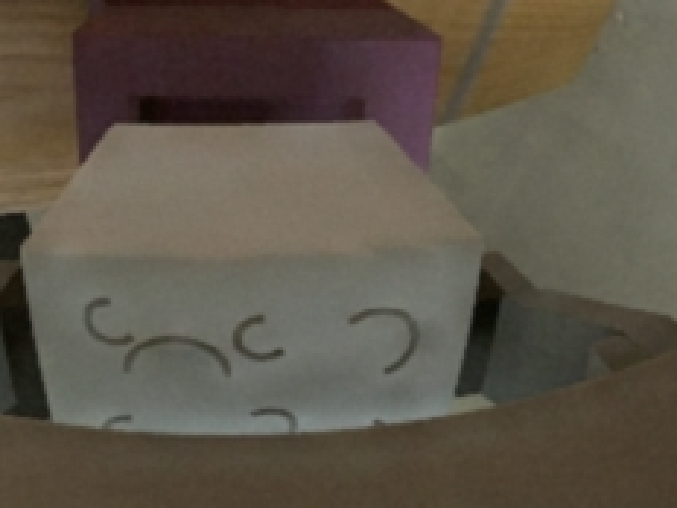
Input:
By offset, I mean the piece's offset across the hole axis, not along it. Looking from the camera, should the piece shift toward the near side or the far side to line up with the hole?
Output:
Far side
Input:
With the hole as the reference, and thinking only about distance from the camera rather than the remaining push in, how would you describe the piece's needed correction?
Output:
Further from the camera
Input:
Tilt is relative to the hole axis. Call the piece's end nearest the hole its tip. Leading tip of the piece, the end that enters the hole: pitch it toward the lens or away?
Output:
Toward the lens
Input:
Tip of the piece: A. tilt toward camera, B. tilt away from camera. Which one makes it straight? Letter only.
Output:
A
